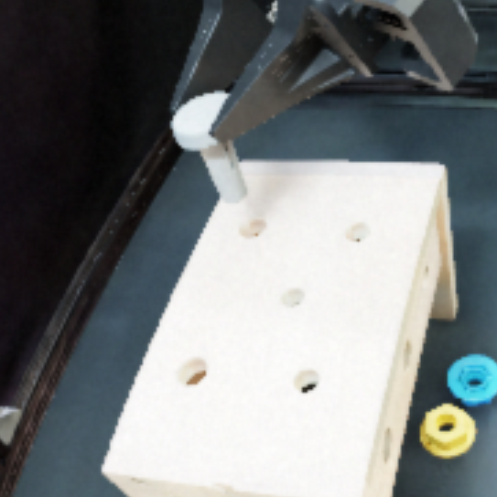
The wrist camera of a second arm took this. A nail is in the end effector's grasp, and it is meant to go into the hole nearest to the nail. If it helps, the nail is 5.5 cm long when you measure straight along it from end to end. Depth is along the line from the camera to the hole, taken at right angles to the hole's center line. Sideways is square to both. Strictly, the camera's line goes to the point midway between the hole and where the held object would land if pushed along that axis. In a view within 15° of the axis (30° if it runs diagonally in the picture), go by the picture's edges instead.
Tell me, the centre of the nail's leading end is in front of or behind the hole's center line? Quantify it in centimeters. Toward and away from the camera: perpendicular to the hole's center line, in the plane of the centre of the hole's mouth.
Unclear from this view: probably between 0.20 cm in front and 0.80 cm behind. A closer look or another angle would help.

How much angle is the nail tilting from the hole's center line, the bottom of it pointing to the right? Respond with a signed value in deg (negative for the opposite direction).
1
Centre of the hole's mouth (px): [252, 227]
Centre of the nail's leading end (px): [235, 195]
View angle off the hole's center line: 50°
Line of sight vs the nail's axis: 53°
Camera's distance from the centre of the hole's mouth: 40.8 cm
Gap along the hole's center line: 2.57 cm
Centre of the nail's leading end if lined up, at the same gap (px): [240, 192]
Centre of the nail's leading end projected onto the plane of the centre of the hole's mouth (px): [248, 230]
